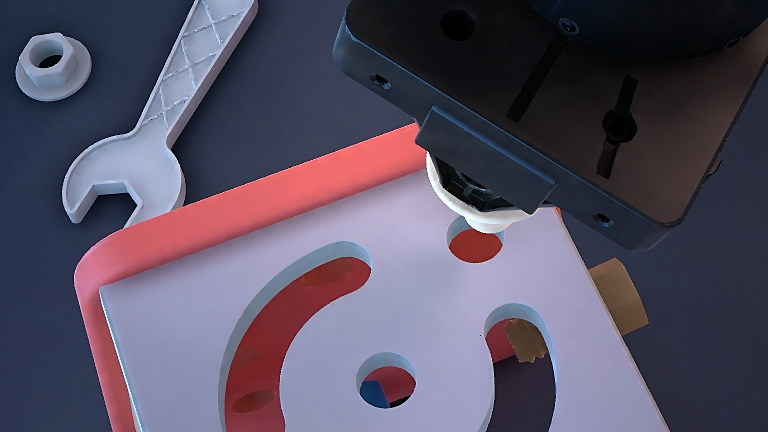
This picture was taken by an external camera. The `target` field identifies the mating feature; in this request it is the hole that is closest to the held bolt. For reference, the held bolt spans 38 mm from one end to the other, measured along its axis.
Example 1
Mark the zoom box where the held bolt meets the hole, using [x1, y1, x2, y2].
[390, 130, 560, 300]
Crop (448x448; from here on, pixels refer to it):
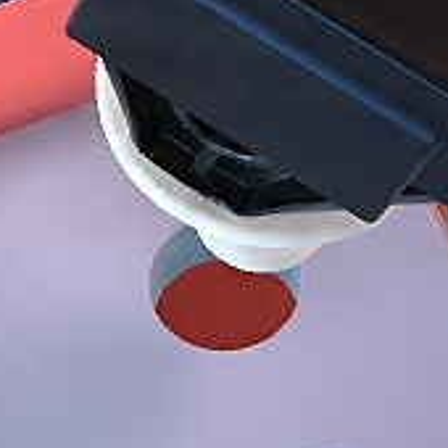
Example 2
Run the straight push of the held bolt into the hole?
No. Swing the held bolt's top 5 degrees left, pivoting on its bottom. Move the held bolt 4.0 mm left and 2.9 mm away from the camera. Then slide it straight in.
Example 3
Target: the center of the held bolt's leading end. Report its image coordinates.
(260, 218)
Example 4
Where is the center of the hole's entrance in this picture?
(224, 282)
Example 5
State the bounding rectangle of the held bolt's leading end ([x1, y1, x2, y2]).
[194, 160, 327, 278]
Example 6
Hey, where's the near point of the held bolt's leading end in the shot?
(264, 278)
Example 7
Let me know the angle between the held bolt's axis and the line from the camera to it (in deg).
28 degrees
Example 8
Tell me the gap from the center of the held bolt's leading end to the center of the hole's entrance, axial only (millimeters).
18.2 mm
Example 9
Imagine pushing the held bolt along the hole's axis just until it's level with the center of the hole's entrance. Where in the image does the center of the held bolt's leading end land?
(265, 305)
